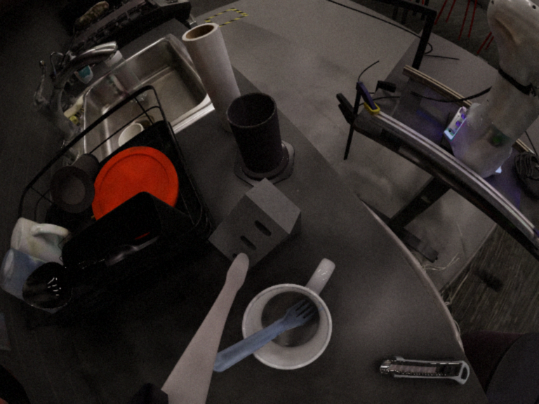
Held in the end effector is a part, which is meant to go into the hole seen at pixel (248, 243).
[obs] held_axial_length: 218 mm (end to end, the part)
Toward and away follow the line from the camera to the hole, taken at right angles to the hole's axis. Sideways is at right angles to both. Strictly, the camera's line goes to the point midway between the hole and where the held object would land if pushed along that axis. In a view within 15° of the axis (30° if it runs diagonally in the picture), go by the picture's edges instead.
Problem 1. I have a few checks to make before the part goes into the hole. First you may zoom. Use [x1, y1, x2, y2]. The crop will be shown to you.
[190, 200, 290, 300]
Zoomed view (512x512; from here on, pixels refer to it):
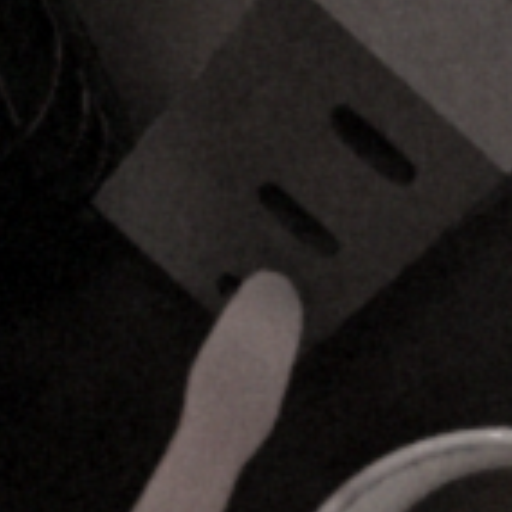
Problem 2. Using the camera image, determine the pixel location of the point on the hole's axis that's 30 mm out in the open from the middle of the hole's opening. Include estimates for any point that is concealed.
(233, 303)
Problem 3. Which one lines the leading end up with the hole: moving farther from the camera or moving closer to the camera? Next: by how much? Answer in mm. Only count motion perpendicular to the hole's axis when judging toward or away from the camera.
7.7 mm closer
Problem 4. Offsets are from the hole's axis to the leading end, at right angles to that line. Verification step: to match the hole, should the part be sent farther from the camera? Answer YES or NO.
NO
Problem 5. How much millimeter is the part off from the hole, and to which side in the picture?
4.9 mm to the right
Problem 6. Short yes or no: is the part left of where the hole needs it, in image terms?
No
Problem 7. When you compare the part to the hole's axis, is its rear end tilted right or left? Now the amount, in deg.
4° right
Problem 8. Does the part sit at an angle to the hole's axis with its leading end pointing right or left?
Left
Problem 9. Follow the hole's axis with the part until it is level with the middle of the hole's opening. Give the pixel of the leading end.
(299, 259)
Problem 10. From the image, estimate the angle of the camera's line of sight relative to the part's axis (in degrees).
18
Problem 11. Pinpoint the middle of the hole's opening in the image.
(297, 221)
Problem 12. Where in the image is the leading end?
(283, 281)
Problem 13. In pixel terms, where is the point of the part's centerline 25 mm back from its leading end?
(266, 320)
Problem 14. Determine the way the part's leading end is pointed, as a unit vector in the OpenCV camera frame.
[0.02, -0.06, 1.00]
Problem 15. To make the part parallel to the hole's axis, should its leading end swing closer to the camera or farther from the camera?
Closer
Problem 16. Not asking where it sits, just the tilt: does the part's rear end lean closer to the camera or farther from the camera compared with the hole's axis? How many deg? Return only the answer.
23° closer
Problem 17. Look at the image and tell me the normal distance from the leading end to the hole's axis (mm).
9.1
